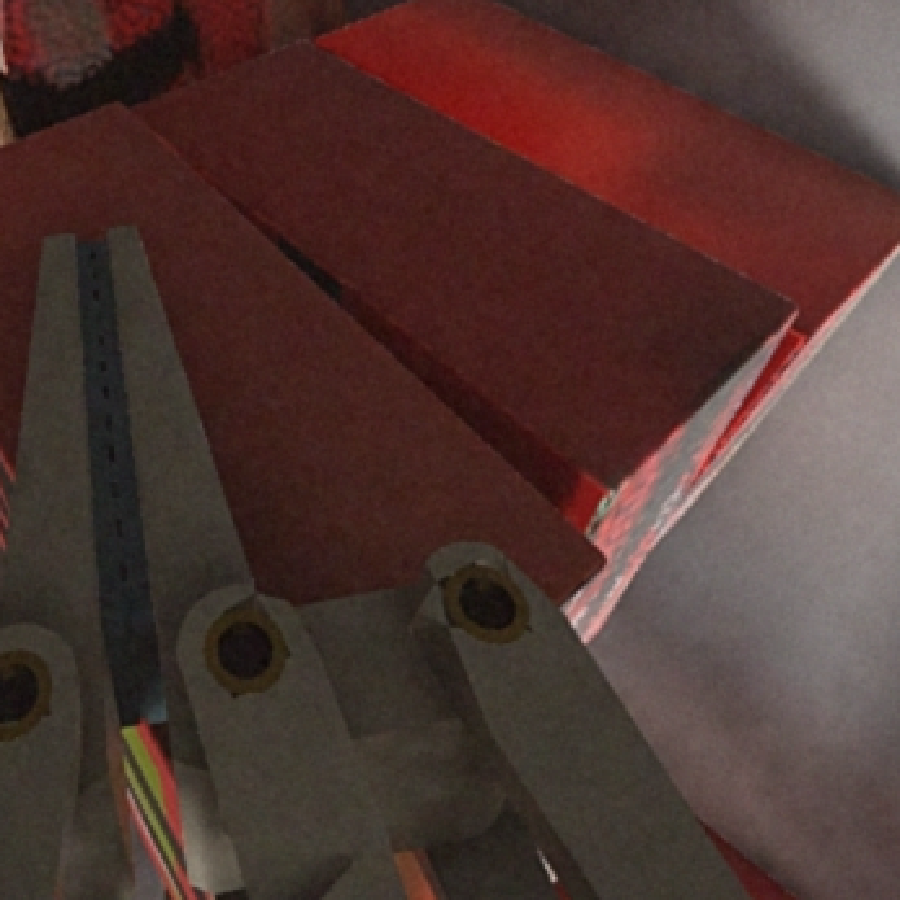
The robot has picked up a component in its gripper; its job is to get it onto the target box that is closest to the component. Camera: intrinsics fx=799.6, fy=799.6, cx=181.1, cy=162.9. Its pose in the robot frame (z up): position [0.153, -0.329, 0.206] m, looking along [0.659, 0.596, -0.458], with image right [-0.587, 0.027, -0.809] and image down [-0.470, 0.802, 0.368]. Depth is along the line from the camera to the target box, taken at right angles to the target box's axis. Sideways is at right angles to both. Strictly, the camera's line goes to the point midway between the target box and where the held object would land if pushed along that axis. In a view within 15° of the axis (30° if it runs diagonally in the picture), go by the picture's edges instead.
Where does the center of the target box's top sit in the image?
(285, 442)

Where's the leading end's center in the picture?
(279, 449)

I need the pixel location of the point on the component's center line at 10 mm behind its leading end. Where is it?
(242, 474)

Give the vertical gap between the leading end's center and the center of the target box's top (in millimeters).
4.7

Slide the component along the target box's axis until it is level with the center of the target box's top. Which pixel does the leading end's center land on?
(295, 438)

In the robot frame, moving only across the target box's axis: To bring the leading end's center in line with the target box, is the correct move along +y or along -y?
+y

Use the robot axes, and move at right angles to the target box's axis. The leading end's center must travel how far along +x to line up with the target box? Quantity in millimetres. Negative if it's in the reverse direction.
3.1

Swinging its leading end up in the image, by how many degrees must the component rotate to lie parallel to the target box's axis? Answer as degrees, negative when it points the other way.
2

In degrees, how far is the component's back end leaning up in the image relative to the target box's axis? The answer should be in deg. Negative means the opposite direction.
2

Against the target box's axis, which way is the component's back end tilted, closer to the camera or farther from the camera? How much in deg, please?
3° farther

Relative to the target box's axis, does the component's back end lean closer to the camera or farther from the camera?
Farther

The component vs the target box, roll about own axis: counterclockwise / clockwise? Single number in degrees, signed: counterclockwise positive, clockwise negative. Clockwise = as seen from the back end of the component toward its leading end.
-2

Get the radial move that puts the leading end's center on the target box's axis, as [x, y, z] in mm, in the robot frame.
[3.1, 5.0, 0.0]

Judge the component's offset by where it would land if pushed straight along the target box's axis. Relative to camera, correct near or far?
Far

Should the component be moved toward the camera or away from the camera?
away from the camera

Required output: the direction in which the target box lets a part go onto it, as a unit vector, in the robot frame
[0.00, 0.00, -1.00]
